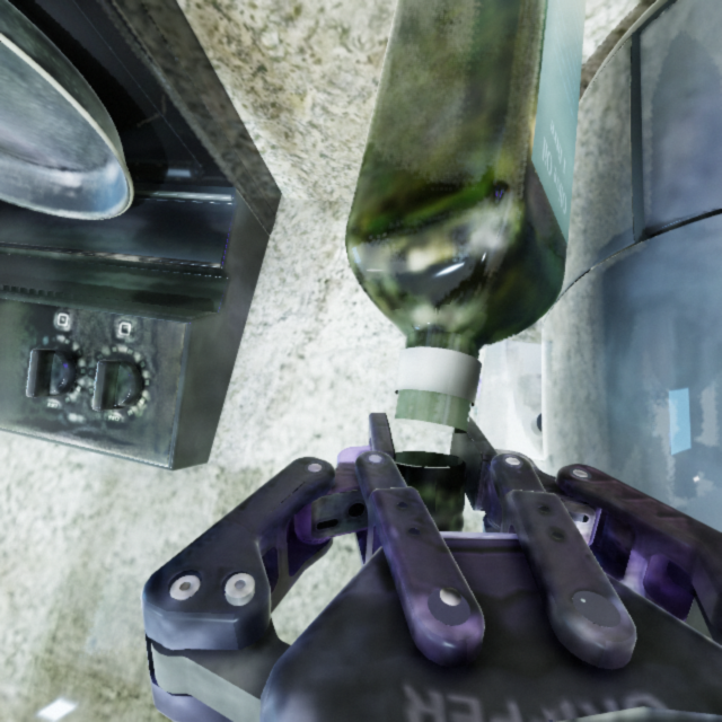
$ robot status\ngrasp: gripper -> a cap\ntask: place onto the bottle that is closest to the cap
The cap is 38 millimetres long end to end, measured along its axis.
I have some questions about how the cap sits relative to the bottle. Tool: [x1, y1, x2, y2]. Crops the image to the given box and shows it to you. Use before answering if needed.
[360, 400, 490, 530]
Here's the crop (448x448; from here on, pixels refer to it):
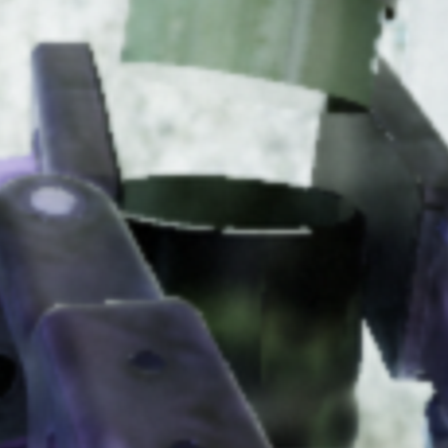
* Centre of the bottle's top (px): [241, 89]
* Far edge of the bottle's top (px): [239, 101]
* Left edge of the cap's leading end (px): [86, 190]
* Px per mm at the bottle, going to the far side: 0.9
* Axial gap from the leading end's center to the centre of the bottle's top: 11.8 mm
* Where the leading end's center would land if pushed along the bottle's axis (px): [239, 94]
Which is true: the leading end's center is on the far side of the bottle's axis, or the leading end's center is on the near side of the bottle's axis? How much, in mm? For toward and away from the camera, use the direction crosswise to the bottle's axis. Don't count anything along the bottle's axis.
Unclear from this view: somewhere between 4.0 mm to the near side and 14.0 mm to the far side. A closer look or another angle would help.
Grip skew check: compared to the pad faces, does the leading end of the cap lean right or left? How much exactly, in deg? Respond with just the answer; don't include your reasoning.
0°
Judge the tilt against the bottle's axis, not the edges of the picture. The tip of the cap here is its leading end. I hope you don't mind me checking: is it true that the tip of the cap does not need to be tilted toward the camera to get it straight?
Yes
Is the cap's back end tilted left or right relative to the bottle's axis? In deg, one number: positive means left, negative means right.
-7
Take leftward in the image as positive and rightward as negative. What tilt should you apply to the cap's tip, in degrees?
-7°
